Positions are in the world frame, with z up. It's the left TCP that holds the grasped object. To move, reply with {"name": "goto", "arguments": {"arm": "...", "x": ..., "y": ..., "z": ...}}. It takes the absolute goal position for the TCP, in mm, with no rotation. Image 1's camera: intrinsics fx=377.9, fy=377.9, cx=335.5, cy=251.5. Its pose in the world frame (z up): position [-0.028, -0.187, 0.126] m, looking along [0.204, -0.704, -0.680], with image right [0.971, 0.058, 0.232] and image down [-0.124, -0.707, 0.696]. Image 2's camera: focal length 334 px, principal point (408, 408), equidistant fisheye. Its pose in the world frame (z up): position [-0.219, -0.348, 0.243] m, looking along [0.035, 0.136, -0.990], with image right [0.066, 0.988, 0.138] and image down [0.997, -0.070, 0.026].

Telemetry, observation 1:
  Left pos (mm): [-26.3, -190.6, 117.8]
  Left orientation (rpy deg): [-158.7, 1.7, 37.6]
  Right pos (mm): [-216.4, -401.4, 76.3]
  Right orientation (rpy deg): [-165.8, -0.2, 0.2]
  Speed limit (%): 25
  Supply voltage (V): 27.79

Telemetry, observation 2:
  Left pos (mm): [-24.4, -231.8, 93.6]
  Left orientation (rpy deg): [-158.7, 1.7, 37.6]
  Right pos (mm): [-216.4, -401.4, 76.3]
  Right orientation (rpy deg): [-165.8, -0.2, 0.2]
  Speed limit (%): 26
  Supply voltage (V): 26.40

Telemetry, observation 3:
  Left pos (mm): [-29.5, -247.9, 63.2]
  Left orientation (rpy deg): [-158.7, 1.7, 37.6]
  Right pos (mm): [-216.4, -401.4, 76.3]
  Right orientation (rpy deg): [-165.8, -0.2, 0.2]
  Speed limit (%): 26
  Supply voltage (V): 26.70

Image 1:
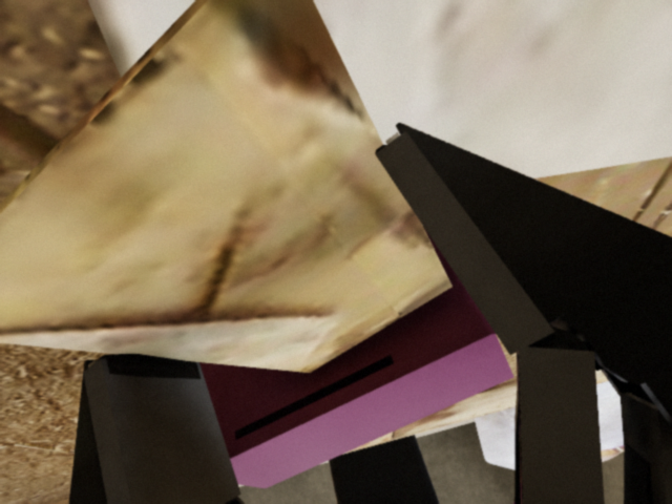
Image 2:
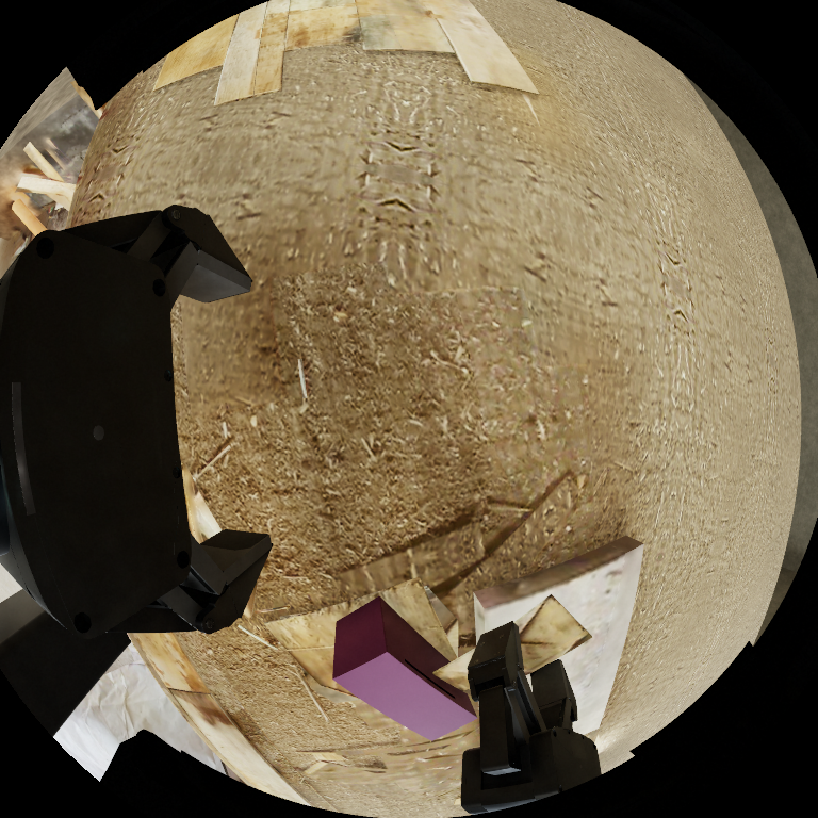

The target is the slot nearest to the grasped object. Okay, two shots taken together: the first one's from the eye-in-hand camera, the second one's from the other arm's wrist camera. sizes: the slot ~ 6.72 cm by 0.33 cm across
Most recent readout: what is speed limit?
26%
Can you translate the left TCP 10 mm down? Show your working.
Now at [-29.5, -247.9, 63.2]
Move by [0.0, 0.0, -10.0]
x: -29.5 + 0.0 = -29.5
y: -247.9 + 0.0 = -247.9
z: 63.2 - 10.0 = 53.2
So: {"name": "goto", "arguments": {"arm": "left", "x": -29.5, "y": -247.9, "z": 53.2}}
